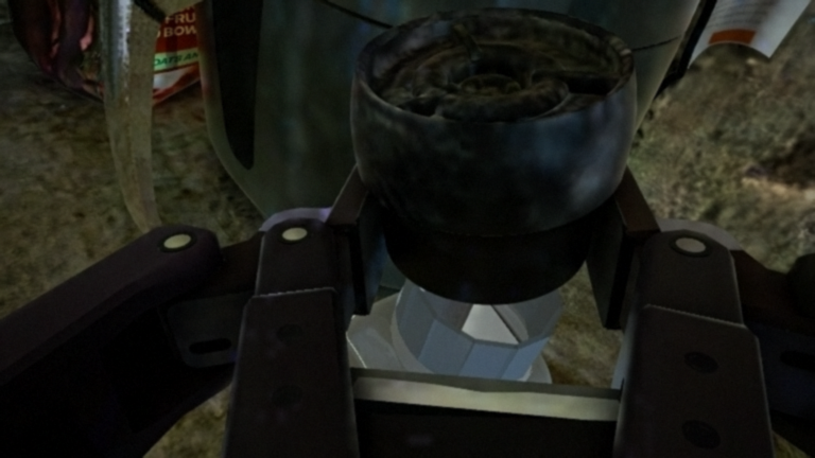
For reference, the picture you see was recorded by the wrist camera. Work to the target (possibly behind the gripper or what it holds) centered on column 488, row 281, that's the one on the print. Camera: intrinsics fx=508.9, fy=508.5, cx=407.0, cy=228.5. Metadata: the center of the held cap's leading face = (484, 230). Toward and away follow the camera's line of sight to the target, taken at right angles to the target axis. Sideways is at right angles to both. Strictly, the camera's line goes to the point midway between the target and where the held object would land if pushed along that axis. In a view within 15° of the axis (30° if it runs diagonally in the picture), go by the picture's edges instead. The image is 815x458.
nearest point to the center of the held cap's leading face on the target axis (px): (512, 231)
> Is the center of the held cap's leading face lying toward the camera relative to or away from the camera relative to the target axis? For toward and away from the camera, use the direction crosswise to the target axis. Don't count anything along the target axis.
toward
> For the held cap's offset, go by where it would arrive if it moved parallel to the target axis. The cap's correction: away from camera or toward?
Away from the camera.
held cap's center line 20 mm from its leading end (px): (487, 158)
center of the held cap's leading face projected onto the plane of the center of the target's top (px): (462, 282)
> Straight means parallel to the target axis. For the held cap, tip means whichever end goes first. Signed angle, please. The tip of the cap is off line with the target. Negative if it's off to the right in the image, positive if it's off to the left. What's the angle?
-15°
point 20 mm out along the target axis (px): (514, 226)
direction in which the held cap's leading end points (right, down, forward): [0.07, 0.74, 0.66]
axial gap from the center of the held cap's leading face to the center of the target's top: 18.6 mm
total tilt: 16°
